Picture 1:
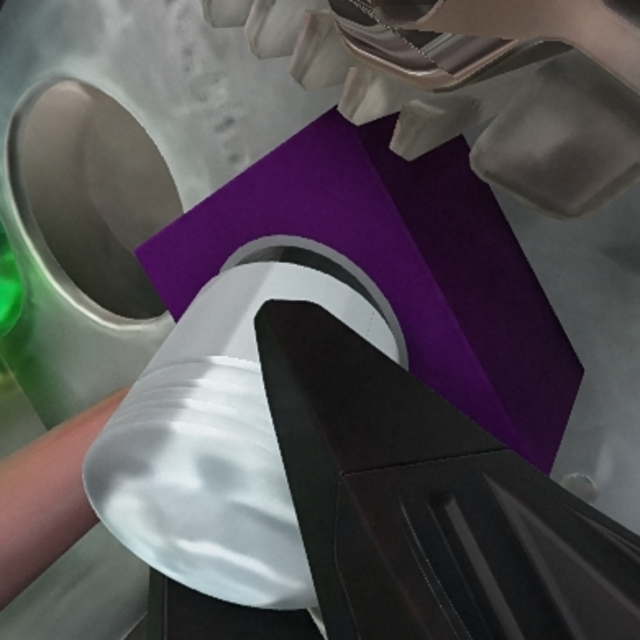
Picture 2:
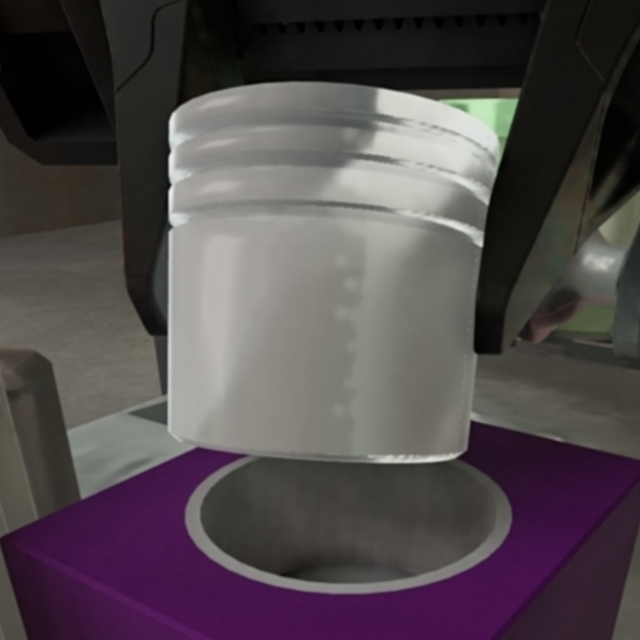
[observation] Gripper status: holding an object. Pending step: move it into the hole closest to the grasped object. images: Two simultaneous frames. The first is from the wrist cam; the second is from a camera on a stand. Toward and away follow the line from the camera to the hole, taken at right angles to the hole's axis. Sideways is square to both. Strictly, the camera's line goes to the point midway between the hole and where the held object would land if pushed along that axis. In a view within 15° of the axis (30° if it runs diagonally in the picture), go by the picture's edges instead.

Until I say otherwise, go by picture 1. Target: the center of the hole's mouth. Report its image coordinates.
(301, 344)
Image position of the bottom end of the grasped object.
(291, 352)
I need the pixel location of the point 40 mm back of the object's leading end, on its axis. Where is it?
(218, 519)
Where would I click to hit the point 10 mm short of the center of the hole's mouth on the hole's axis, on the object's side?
(276, 365)
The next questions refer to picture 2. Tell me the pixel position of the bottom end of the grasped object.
(318, 444)
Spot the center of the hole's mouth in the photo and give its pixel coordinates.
(347, 502)
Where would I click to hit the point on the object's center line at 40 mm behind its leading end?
(334, 154)
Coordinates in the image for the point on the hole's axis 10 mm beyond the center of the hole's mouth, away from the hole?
(347, 443)
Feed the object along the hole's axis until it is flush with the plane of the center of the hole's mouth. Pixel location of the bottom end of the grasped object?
(319, 497)
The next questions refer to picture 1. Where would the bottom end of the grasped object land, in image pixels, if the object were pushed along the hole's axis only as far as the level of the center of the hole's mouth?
(313, 333)
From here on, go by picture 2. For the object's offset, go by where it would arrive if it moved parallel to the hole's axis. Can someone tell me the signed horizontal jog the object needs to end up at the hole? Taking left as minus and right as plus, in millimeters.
+4.5 mm
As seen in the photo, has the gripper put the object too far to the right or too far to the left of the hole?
It has put it too far to the left.
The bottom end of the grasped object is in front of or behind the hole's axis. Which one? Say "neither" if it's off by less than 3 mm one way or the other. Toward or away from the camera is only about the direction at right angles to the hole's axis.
neither
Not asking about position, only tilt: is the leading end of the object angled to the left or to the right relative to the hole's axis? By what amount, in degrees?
left, 4 degrees
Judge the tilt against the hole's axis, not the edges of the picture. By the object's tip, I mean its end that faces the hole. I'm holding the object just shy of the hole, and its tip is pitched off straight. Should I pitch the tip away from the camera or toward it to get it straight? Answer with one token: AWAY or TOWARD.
AWAY
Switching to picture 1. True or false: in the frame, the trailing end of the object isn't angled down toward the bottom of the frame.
False
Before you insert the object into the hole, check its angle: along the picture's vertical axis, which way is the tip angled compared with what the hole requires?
Up
